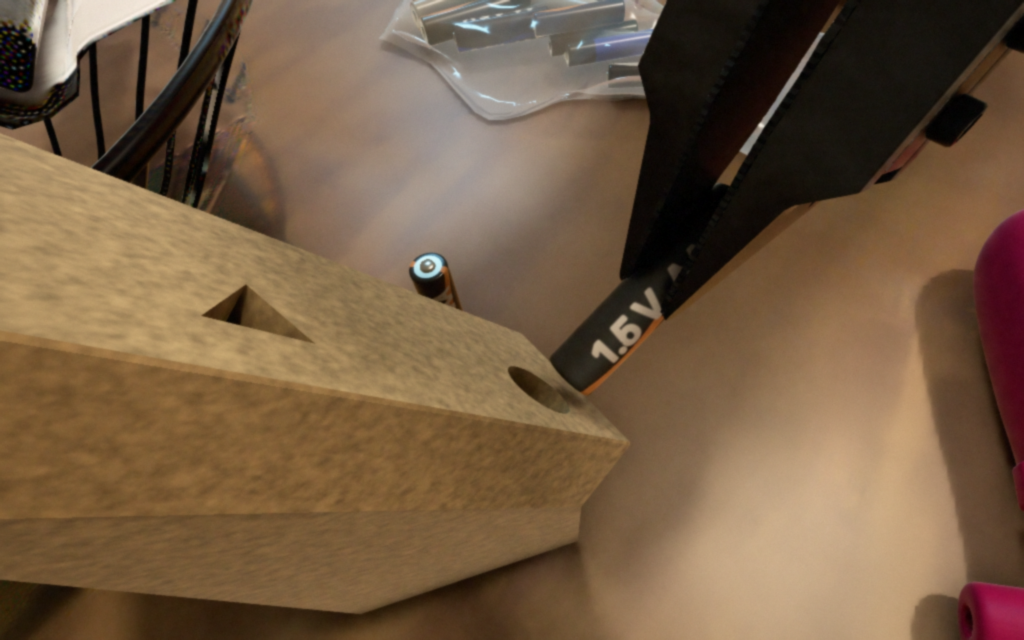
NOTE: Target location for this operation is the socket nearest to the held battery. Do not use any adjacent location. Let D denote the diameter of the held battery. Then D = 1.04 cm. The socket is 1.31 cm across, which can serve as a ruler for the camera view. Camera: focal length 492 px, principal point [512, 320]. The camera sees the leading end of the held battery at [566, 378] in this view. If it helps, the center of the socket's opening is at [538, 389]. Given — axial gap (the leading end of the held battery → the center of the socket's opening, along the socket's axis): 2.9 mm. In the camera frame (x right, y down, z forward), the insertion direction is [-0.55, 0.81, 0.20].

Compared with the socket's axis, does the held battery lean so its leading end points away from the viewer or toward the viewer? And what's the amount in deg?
Toward, 4°

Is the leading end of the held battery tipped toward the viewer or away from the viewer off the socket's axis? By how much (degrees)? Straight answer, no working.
Toward, 4°

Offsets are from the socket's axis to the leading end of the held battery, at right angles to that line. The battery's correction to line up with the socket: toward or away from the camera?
Toward

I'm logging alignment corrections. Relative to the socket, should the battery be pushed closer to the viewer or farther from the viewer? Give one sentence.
It should be pushed closer to the viewer.

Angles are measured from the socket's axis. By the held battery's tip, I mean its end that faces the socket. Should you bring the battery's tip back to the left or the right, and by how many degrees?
The right, 8°

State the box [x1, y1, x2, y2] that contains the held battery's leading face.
[546, 359, 587, 398]

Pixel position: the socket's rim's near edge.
[531, 397]

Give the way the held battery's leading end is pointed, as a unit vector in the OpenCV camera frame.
[-0.67, 0.72, 0.16]

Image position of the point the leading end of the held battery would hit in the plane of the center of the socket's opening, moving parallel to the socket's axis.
[558, 390]

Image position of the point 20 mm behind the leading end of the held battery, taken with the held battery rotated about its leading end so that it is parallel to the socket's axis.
[630, 291]
